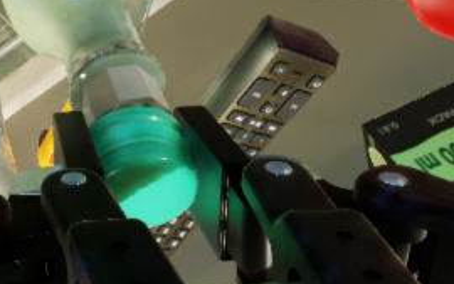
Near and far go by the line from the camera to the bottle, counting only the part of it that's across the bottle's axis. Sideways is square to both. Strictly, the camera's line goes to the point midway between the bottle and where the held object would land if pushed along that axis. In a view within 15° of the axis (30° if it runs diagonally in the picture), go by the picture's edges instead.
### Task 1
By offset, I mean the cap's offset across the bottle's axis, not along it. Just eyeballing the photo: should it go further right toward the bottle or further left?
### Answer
It should go further right.
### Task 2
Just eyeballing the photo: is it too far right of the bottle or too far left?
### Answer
It's too far left.
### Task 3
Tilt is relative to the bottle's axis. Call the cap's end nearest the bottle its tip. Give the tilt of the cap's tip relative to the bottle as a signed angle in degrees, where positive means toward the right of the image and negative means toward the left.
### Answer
+6°
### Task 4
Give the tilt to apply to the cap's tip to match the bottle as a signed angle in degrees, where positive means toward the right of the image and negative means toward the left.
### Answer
-6°
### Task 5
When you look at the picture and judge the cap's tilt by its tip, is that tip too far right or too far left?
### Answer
The tip is too far right.
